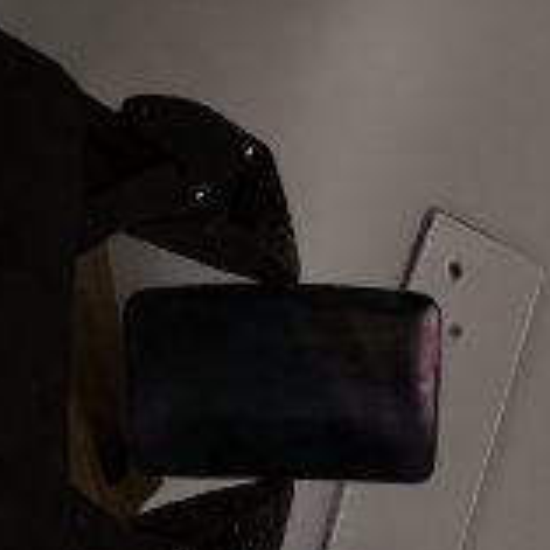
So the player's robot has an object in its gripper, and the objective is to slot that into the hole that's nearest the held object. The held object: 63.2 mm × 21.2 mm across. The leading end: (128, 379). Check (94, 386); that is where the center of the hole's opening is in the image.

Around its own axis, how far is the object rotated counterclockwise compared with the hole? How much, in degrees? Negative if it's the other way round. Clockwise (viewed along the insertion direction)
0.4

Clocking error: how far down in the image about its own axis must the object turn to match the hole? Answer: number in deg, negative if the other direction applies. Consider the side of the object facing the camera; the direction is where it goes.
-0.4

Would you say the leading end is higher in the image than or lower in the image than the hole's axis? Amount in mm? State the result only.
0.7 mm lower

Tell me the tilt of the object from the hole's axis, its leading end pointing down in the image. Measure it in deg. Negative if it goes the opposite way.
-13.8

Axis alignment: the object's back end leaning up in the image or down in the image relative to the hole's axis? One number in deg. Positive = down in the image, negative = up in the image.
13.8

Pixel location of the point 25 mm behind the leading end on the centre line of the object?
(196, 380)

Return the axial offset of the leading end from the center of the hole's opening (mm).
13.3

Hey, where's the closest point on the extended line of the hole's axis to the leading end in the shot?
(128, 377)

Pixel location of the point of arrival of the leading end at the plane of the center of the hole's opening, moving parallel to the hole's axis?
(95, 388)
